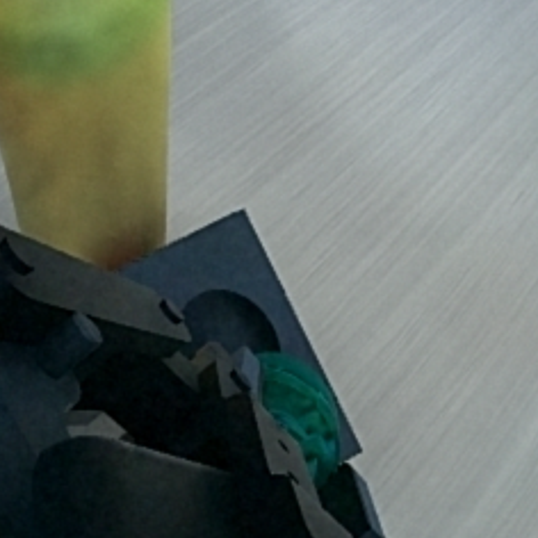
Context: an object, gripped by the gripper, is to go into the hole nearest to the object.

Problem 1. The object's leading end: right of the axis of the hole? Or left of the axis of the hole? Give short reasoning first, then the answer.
Leading end at [280, 414], hole at [226, 349]
Gap along the axis ≈ 33.5 mm
Pushed straight in, it lands at [263, 388]
Its miss has a component of 36.6 px right
Scale that way ≈ 3.21 px/mm
Offset = 36.6 / 3.21 = 11.4 mm
=> Right
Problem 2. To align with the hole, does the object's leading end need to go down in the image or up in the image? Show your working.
Leading end at [280, 414], hole at [226, 349]
Gap along the axis ≈ 33.5 mm
Pushed straight in, it lands at [263, 388]
Its miss has a component of 40.0 px down in the image
Scale that way ≈ 3.16 px/mm
Offset = 40.0 / 3.16 = 12.7 mm
=> Up
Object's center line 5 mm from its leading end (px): [279, 419]
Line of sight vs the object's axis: 18°
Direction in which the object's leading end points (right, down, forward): [0.04, -0.07, 1.00]
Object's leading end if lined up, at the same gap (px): [237, 368]
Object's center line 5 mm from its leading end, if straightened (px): [283, 418]
